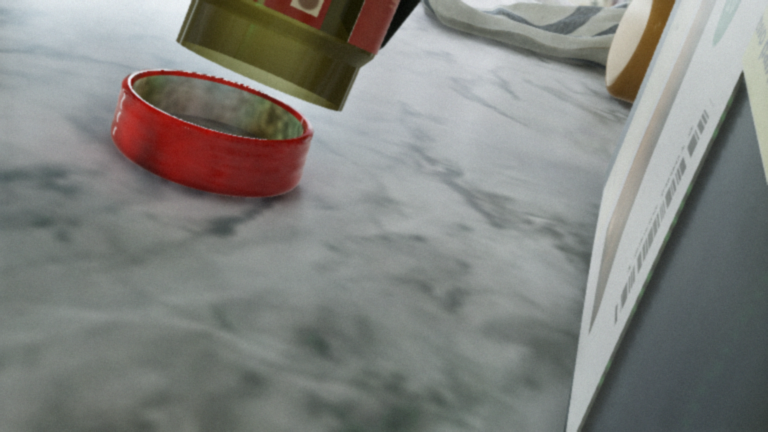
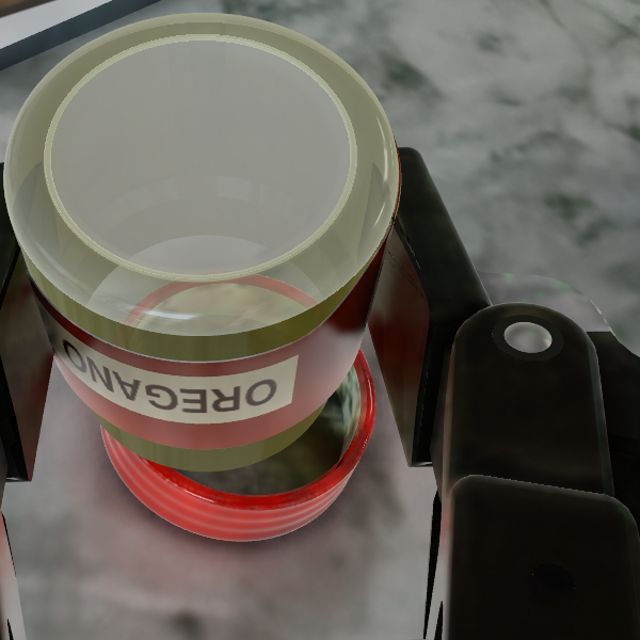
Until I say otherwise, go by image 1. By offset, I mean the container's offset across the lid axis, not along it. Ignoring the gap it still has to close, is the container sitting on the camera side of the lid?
No
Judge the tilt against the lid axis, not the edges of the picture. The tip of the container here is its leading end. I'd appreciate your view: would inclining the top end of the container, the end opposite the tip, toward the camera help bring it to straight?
Yes
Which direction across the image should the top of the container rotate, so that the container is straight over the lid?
Left
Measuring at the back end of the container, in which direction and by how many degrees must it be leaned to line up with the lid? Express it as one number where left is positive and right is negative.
+6.9°
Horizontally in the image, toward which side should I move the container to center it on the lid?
The left.
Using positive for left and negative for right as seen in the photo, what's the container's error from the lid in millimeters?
-6.9 mm
